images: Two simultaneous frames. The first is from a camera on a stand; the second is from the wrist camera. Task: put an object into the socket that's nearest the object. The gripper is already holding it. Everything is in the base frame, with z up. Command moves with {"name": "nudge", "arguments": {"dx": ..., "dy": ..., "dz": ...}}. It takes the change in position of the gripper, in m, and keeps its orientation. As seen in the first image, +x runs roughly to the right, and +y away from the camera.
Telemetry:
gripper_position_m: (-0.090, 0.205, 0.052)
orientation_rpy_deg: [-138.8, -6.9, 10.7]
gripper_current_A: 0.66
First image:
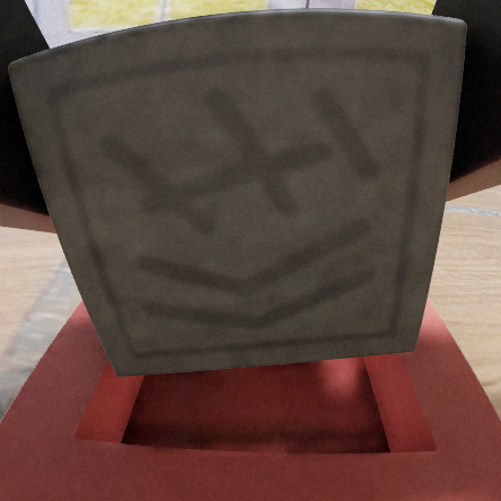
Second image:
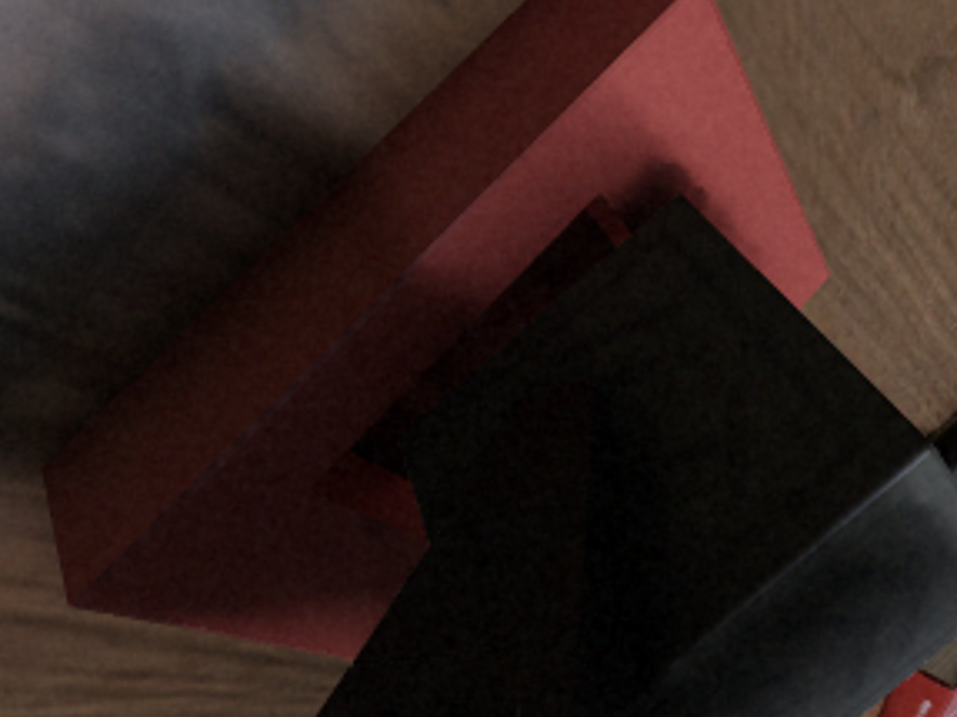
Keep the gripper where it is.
{"name": "nudge", "arguments": {"dx": 0.000, "dy": 0.000, "dz": 0.000}}
